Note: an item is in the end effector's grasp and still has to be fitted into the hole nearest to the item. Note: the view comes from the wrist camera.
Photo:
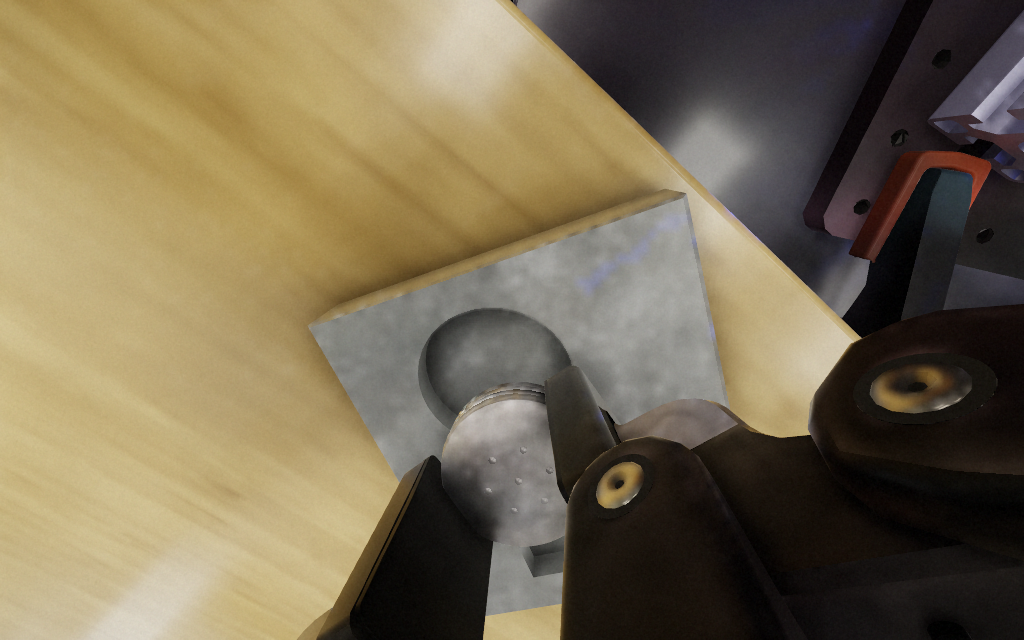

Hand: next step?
Swing the item's back end 13° farther from the camera, pivoting on its leading end. Shift the item 0.78 cm left and 0.86 cm closer to the camera. Then slide it straight in.
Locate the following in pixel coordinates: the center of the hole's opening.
(494, 381)
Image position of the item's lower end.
(520, 452)
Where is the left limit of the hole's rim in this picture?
(417, 370)
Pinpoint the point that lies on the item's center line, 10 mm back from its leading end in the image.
(519, 479)
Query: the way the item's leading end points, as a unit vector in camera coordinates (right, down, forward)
[0.06, -0.15, 0.99]
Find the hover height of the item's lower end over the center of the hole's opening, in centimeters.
1.22
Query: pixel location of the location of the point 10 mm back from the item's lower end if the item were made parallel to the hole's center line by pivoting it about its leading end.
(518, 489)
